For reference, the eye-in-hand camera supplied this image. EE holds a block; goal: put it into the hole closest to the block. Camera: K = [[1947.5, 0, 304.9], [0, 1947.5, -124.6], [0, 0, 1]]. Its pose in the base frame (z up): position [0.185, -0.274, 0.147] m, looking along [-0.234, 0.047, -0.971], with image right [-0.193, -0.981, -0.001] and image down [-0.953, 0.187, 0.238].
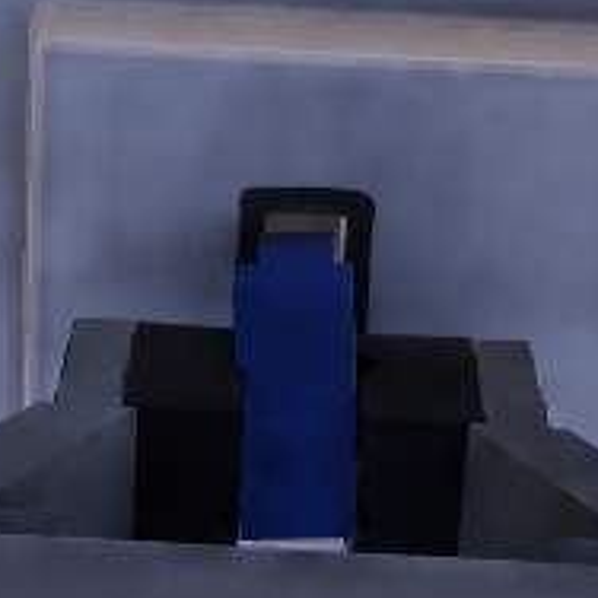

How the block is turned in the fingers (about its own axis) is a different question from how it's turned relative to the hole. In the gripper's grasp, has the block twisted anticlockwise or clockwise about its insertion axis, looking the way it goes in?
Anticlockwise
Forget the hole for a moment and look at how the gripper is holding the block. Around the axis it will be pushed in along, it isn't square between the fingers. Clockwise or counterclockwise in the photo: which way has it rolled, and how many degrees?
counterclockwise, 5 degrees
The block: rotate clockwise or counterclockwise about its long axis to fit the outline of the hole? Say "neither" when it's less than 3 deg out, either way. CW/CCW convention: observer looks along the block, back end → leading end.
Clockwise
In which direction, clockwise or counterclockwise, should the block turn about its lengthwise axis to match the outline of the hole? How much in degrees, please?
Clockwise, 5 deg
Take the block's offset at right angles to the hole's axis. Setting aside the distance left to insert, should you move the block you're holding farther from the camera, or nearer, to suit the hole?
Farther
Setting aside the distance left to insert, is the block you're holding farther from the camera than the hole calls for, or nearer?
Nearer
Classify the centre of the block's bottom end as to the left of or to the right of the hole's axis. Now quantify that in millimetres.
Left, 0.2 mm
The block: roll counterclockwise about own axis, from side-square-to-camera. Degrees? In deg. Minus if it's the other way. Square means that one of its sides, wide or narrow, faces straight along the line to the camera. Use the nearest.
2
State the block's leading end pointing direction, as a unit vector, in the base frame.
[0.01, 0.00, -1.00]
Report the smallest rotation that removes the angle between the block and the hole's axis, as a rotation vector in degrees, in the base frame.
[0, 1, 0]
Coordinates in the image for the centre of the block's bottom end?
[298, 326]
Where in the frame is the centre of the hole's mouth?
[300, 311]
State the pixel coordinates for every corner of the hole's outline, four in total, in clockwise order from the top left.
[264, 211], [347, 215], [335, 409], [255, 405]
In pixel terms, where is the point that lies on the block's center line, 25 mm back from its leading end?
[298, 478]
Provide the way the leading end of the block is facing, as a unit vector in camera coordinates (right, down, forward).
[0.00, -0.25, 0.97]
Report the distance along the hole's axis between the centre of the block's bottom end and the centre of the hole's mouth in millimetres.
4.3 mm
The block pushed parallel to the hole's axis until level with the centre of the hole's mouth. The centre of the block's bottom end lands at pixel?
[299, 304]
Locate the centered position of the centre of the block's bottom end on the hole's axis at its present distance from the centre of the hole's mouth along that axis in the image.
[300, 333]
